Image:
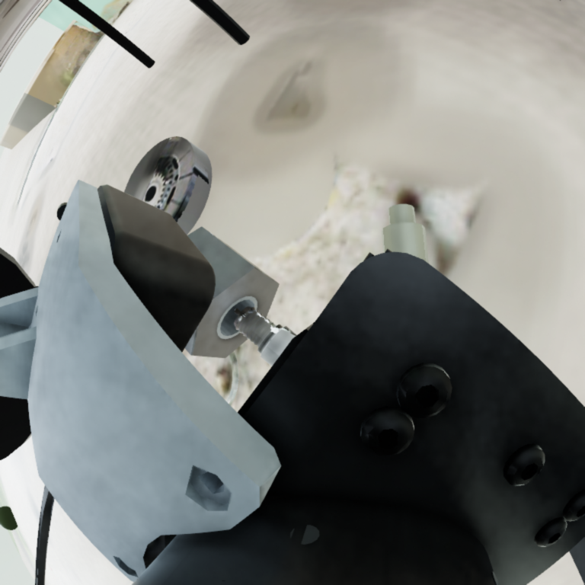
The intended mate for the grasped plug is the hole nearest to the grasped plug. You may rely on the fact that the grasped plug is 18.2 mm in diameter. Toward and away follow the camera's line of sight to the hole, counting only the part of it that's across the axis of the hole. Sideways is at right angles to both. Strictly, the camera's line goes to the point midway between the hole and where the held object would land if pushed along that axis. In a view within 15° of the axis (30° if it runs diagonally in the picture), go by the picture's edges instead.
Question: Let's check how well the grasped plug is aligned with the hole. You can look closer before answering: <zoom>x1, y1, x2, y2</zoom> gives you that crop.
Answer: <zoom>160, 240, 290, 370</zoom>
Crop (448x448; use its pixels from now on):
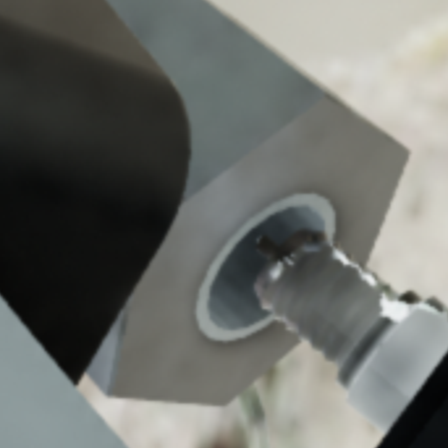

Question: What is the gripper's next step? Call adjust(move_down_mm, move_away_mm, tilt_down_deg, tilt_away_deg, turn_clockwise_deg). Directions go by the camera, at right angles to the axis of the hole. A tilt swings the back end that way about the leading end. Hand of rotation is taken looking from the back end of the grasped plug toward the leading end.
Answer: adjust(2.1, 8.1, 2, -14, 0)
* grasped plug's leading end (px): [257, 239]
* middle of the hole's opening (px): [268, 269]
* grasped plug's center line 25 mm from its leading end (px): [398, 356]
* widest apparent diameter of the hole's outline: 153 px
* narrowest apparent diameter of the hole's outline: 75 px
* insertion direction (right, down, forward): [-0.73, -0.55, 0.41]
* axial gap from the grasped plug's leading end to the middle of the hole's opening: 0.2 mm
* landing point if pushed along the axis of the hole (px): [257, 238]
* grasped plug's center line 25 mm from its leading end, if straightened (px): [386, 353]
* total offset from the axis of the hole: 8.4 mm
